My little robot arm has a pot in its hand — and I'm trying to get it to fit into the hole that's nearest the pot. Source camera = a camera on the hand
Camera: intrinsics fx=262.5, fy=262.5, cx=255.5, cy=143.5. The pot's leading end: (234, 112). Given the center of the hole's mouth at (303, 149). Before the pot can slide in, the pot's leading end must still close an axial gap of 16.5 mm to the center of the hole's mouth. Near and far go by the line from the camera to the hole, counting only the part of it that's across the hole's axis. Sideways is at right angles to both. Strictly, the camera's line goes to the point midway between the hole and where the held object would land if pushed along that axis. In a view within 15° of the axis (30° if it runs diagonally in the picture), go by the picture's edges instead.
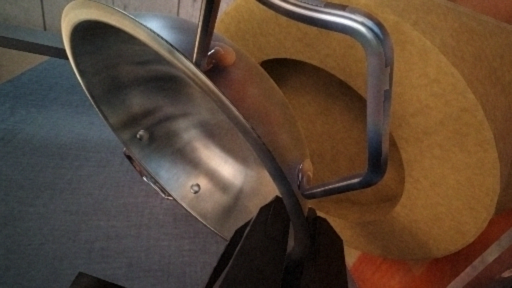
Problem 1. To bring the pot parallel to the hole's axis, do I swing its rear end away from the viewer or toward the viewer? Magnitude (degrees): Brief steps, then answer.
If it were straight, the pot would be seen about 61° from end-on
It's seen about 58° from end-on
Its rear end leans 61 - 58 = 3° toward the viewer, so its leading end points away from the viewer
Final answer: Away, 3°

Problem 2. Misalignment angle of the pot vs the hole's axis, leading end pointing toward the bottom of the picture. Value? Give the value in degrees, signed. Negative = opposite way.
-5

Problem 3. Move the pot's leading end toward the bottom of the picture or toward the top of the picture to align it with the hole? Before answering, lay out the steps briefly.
Leading end at (234, 112), hole at (303, 149)
Gap along the axis ≈ 16.5 mm
Pushed straight in, it lands at (263, 91)
Its miss has a component of 69.8 px toward the top of the picture
Scale that way ≈ 2.37 px/mm
Offset = 69.8 / 2.37 = 29.5 mm
Final answer: Down
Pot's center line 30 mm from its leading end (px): (175, 163)
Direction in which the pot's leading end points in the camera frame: [0.60, -0.62, 0.50]
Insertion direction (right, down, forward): [0.67, -0.57, 0.47]
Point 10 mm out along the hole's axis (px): (289, 163)
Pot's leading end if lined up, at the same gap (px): (279, 173)
